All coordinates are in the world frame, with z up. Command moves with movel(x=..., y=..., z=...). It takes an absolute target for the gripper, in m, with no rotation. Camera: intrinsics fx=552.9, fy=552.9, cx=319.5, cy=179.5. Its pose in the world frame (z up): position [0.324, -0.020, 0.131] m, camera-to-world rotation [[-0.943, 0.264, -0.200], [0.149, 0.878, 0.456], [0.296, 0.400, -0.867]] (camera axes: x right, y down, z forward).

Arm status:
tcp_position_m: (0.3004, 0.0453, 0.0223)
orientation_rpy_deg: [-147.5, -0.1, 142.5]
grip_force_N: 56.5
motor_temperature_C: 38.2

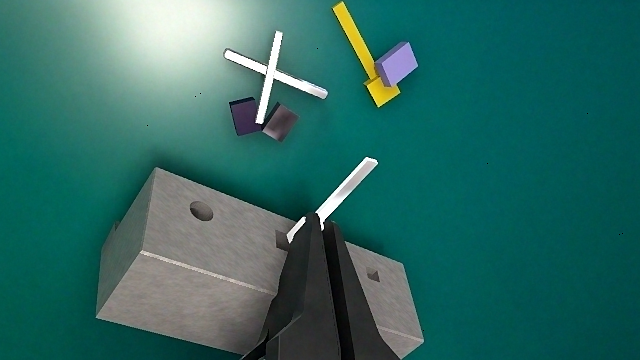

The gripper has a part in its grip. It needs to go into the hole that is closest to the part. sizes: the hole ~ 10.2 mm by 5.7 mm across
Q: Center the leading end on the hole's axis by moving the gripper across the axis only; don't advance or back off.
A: movel(x=0.3007, y=0.0450, z=0.0223)
